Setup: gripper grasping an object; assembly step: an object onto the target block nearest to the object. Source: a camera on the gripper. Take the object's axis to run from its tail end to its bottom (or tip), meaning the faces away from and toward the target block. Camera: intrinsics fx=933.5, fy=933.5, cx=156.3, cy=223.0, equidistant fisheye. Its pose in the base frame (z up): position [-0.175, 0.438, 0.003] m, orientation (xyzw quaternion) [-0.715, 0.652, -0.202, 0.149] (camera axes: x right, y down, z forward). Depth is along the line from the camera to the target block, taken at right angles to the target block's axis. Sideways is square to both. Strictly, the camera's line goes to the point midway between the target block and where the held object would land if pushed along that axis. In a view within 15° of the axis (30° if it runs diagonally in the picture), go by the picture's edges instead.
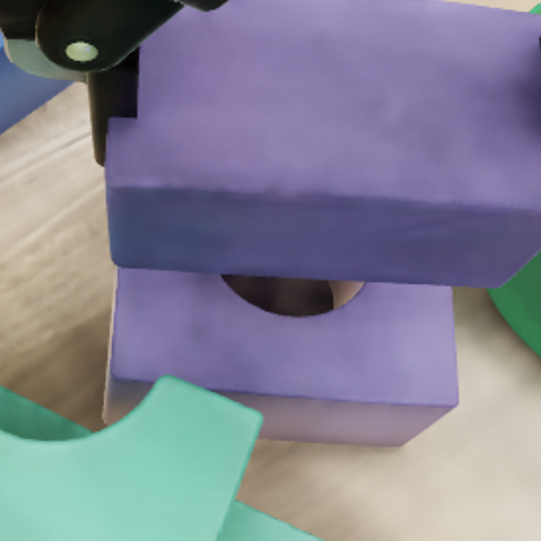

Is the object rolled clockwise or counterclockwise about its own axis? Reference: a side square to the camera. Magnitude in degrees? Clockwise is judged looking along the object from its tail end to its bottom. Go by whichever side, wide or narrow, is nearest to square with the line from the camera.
counterclockwise, 23 degrees
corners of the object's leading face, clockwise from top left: [122, 88], [487, 116], [506, 290], [109, 269]
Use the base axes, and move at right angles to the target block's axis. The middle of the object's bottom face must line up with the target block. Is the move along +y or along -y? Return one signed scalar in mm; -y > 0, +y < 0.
2.5
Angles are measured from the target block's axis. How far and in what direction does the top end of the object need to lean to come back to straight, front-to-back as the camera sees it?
6° away from the camera
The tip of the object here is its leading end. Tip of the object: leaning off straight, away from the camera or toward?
Away
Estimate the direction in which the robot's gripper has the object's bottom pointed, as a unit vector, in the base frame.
[0.10, -0.05, -0.99]
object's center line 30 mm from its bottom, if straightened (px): [355, 95]
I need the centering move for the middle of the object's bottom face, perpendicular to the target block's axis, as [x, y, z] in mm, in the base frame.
[5.5, -2.5, 0.0]
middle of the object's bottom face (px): [314, 186]
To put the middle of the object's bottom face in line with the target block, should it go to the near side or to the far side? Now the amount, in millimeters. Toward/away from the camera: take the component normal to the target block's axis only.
far side, 6.0 mm
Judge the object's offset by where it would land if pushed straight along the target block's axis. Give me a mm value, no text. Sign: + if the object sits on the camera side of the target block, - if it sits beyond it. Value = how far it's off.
6.0
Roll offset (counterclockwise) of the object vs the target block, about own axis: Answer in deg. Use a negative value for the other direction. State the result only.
2
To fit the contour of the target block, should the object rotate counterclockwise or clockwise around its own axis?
clockwise
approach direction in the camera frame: [-0.10, 0.48, 0.87]
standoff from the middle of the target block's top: 29.9 mm
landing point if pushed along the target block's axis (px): [281, 255]
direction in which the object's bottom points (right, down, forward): [-0.04, 0.39, 0.92]
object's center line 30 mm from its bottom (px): [348, 109]
